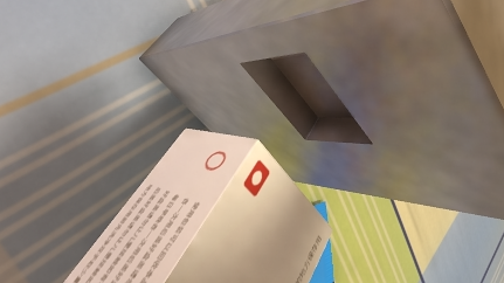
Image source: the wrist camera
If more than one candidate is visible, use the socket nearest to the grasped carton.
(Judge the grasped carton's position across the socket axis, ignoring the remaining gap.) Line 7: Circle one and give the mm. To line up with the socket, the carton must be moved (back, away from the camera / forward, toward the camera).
Back, away from the camera, 5.2 mm
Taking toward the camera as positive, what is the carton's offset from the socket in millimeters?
5.2 mm
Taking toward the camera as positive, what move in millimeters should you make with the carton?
-5.2 mm
